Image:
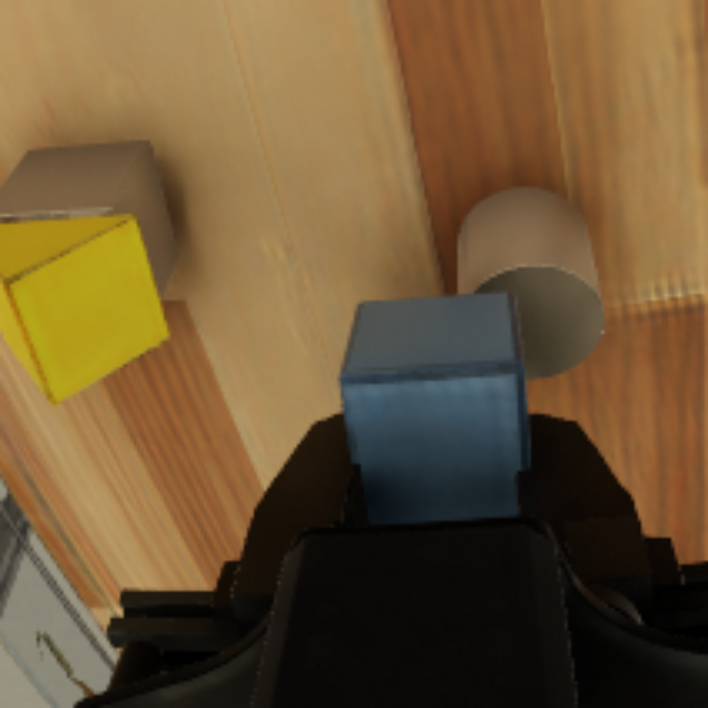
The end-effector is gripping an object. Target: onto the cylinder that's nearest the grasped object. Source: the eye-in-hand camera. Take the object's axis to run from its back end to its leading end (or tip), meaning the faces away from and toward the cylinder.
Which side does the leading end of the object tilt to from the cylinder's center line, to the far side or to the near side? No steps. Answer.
far side
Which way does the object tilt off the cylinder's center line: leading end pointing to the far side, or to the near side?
far side
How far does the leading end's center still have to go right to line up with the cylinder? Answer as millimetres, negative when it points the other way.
17
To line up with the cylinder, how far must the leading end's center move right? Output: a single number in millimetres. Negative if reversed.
17
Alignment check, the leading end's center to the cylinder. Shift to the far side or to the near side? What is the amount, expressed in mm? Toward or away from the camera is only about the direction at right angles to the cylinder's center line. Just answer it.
near side, 13 mm
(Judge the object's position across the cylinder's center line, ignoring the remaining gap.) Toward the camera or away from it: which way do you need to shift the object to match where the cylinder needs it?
Toward
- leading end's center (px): (450, 441)
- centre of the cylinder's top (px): (532, 326)
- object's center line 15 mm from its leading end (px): (449, 486)
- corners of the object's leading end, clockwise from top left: (355, 298), (515, 287), (533, 560), (394, 568)
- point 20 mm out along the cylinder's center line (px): (540, 395)
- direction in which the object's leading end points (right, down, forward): [-0.03, -0.30, 0.95]
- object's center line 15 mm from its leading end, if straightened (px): (450, 500)
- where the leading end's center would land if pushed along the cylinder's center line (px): (450, 379)
